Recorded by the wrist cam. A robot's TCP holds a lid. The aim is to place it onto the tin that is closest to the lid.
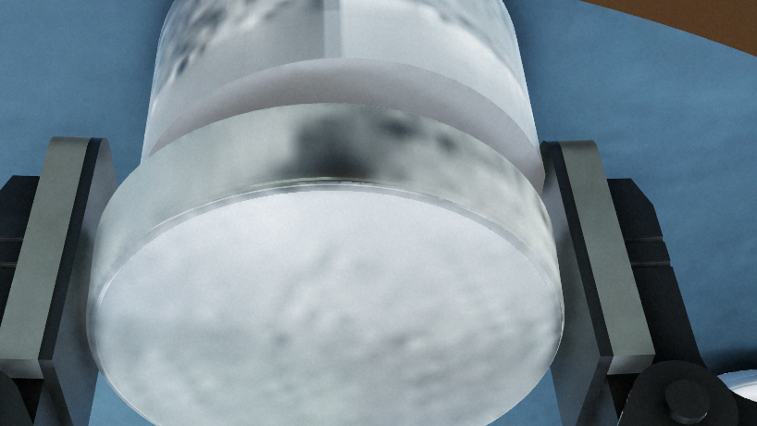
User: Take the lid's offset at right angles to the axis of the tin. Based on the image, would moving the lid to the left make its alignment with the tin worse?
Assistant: Yes

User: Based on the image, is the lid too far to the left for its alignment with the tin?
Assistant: Yes

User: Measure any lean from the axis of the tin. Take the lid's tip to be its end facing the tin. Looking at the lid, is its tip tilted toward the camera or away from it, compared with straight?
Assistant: toward

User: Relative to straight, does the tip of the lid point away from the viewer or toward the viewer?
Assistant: toward

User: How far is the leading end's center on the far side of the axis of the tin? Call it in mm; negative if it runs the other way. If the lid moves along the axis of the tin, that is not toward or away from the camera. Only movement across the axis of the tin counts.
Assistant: -0.5

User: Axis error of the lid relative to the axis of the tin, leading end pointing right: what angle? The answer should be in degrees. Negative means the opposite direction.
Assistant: 0

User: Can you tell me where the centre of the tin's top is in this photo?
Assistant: (344, 224)

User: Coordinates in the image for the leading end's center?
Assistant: (327, 273)

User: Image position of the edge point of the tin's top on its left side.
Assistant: (134, 229)

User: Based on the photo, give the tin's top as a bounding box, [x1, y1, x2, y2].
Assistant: [138, 58, 550, 352]

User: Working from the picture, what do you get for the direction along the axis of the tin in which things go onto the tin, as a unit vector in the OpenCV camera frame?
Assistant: [-0.05, -0.71, 0.70]

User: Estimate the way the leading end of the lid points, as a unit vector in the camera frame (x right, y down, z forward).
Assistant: [-0.05, -0.74, 0.67]

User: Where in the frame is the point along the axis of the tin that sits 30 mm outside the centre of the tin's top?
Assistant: (349, 398)

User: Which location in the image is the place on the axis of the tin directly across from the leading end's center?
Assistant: (345, 275)

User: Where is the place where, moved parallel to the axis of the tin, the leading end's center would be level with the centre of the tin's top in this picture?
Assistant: (326, 222)
